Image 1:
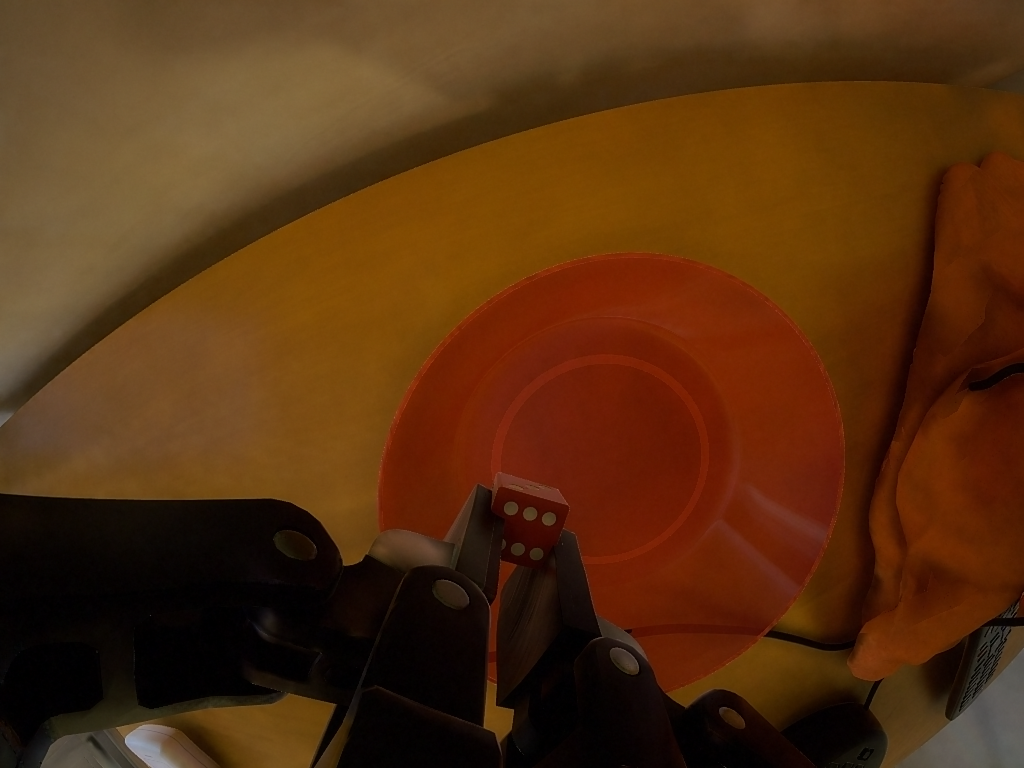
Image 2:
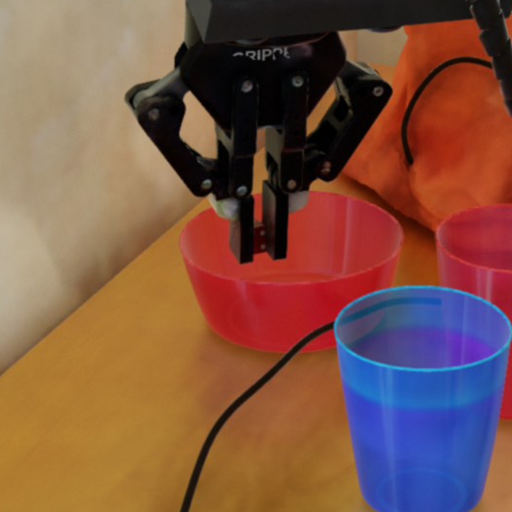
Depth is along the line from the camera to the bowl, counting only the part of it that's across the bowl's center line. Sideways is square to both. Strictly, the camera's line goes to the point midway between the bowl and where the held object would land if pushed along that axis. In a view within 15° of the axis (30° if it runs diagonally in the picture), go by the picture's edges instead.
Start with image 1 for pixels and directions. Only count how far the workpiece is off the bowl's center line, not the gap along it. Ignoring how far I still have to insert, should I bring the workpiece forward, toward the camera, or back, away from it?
I should bring it back.

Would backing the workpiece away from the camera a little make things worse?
No

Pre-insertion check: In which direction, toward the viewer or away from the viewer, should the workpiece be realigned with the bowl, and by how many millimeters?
Away from the viewer, 13.2 mm

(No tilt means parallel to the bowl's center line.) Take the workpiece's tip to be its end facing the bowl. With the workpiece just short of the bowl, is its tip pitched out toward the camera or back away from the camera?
Back away from the camera

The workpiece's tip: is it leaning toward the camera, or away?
away

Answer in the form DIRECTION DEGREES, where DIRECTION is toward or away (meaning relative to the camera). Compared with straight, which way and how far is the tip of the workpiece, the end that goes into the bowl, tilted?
away 2.8

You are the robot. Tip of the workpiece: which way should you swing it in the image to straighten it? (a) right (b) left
a

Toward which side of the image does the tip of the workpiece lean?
Left

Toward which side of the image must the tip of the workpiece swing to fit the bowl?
Right

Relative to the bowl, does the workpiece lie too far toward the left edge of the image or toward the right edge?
It lies too far toward the left edge.
